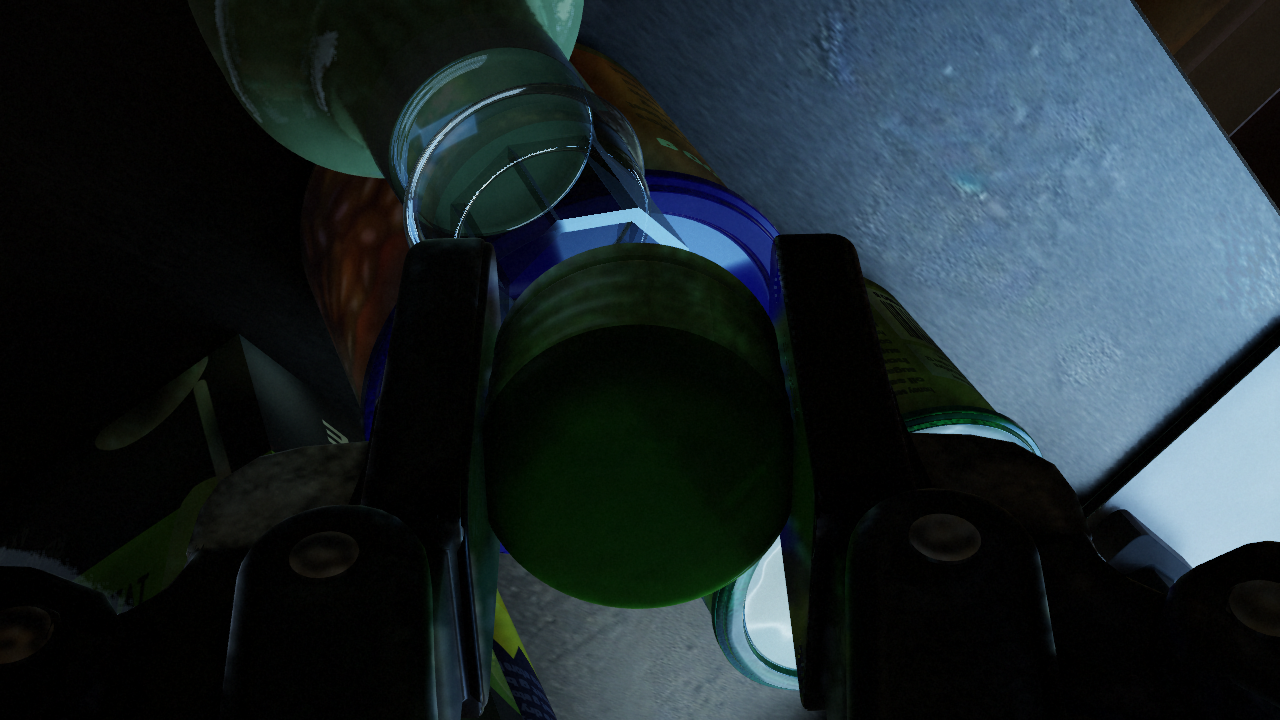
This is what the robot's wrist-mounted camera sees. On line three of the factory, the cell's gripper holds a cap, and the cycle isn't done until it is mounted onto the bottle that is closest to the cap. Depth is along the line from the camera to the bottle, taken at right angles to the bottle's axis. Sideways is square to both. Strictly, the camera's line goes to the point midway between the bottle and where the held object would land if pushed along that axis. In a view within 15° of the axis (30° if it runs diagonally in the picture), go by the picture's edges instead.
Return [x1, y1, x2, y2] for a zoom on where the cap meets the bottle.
[370, 20, 930, 580]
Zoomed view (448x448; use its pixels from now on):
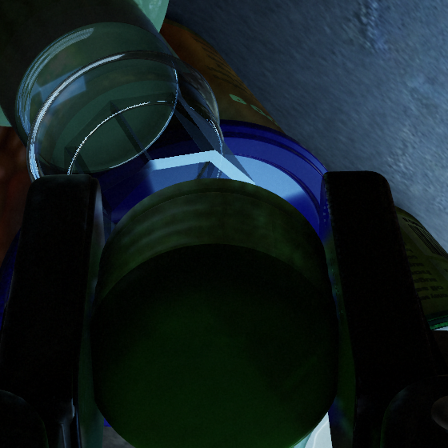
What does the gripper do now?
Tilt the cap's tail end 13 degrees to the right and 24 degrees further from the camera, pivoting on its leading end. Then guide it straight on.
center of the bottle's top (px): [177, 224]
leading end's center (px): [213, 286]
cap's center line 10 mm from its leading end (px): [213, 328]
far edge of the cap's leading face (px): [260, 379]
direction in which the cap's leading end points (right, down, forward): [0.00, -0.42, 0.91]
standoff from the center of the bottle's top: 1.19 cm
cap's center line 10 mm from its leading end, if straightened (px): [250, 344]
